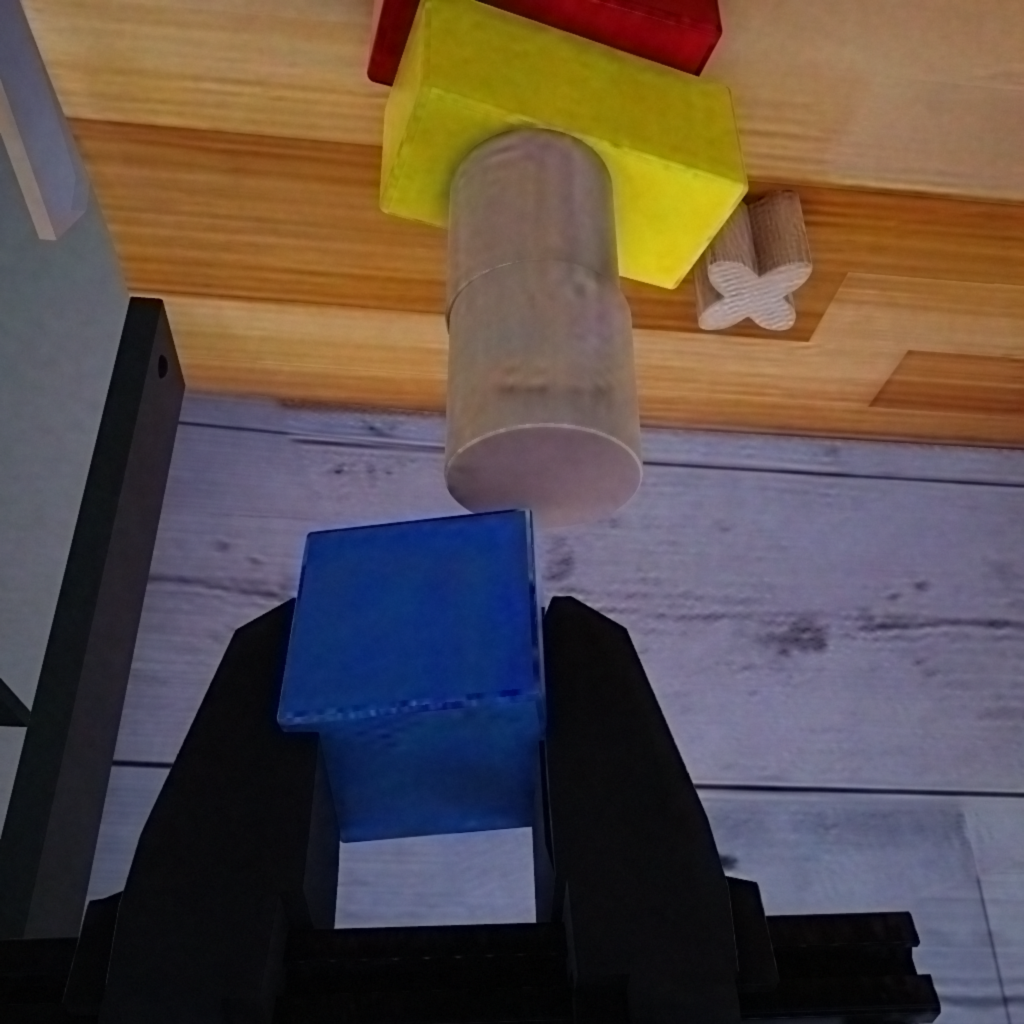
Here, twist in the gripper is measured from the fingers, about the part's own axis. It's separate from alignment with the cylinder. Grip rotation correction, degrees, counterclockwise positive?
-8°
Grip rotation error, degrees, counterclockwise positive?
+8°
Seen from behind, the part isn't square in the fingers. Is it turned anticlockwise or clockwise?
anticlockwise
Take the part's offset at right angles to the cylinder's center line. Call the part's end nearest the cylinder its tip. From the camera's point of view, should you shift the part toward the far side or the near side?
The far side
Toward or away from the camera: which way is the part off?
Toward the camera
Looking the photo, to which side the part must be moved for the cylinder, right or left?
Right
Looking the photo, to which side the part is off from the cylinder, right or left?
Left
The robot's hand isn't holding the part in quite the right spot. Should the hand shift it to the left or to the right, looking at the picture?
It should shift it to the right.
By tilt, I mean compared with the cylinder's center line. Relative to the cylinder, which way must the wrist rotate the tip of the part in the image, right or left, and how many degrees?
Right, 2 degrees
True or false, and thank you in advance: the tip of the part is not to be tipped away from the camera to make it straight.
True
